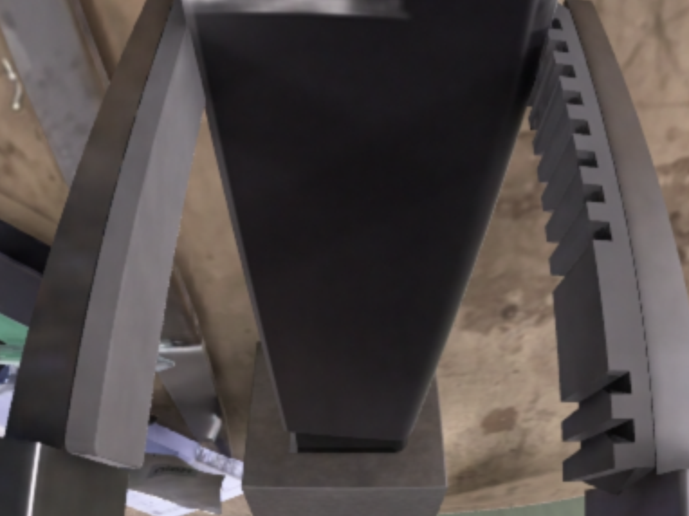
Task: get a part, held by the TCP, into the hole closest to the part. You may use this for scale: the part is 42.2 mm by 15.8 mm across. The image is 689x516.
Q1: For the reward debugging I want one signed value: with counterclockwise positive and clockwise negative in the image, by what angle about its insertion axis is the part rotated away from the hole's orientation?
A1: -4.4°
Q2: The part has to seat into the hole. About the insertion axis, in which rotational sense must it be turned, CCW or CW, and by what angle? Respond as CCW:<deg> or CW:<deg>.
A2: CCW:4.4
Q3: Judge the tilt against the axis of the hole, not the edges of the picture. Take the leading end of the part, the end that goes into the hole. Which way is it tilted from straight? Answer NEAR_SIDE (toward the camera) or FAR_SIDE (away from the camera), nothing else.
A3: FAR_SIDE
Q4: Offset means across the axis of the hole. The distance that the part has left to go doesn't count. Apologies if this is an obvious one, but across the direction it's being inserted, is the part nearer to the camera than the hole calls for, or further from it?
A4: nearer
